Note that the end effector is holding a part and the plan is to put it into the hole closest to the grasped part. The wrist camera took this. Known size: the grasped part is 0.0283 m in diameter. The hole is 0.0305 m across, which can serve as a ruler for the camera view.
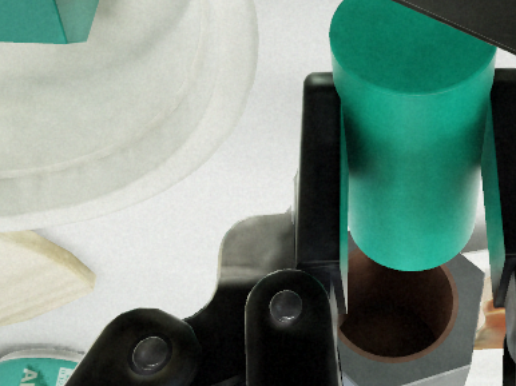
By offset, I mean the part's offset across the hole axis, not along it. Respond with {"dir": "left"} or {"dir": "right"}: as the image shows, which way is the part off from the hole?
{"dir": "right"}
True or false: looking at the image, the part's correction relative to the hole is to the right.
False
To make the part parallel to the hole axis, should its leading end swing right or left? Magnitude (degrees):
Left, 4°
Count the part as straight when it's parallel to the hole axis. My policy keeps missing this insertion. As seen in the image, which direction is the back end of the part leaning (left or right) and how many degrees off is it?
Left, 4 degrees
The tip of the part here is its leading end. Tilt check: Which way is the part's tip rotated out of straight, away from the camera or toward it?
The tip is rotated 2° away from the camera.
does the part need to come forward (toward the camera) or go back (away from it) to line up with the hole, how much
forward, 2.3 mm
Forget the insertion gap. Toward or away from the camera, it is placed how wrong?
Too far away from the camera
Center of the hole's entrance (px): (392, 297)
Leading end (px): (411, 213)
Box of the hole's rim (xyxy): [331, 244, 452, 357]
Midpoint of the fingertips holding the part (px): (412, 94)
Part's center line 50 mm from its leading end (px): (413, 65)
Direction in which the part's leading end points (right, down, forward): [-0.03, 0.65, 0.76]
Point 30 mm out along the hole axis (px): (401, 235)
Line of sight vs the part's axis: 31°
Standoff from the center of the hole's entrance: 36.0 mm
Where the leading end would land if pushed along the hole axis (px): (400, 290)
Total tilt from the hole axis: 4°
